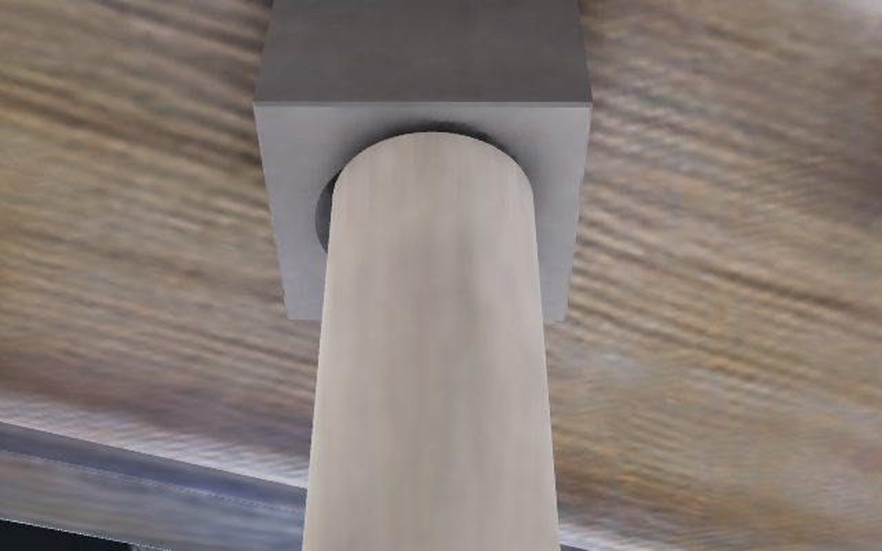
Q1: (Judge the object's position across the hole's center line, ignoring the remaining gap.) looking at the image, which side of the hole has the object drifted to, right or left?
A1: right
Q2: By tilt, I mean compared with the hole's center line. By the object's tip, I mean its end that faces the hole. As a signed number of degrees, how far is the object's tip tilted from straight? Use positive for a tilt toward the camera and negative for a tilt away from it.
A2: +5°
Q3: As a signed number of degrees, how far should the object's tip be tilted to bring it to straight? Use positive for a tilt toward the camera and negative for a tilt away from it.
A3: -5°
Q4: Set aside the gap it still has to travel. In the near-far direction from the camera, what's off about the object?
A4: It's too near the camera.
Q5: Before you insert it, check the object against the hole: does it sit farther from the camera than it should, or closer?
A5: Closer
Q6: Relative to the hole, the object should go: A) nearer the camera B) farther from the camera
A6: B
